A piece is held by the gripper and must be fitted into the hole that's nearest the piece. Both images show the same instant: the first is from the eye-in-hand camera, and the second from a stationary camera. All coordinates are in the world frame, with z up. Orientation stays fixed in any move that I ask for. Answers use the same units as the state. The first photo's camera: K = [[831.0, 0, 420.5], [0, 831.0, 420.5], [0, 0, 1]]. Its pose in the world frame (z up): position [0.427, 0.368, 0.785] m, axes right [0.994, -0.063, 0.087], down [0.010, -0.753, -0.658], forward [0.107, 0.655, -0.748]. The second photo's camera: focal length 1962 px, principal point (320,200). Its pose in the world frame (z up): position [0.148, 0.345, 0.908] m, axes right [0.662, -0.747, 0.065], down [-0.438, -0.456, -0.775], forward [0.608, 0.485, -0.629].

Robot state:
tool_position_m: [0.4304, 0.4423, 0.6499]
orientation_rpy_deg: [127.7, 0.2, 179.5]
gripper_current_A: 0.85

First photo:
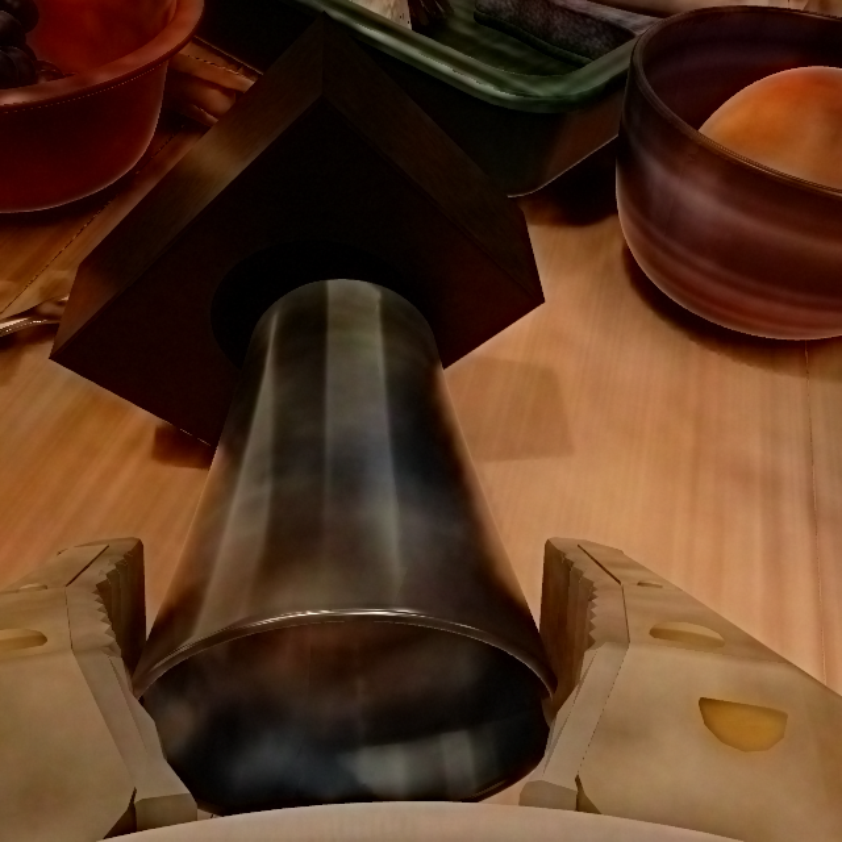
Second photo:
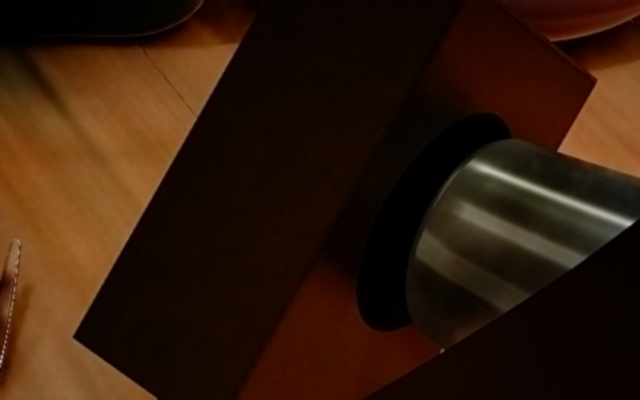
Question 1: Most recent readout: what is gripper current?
0.85 A

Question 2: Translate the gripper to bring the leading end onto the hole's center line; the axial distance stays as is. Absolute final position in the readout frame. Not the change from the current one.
[0.4233, 0.4423, 0.6552]
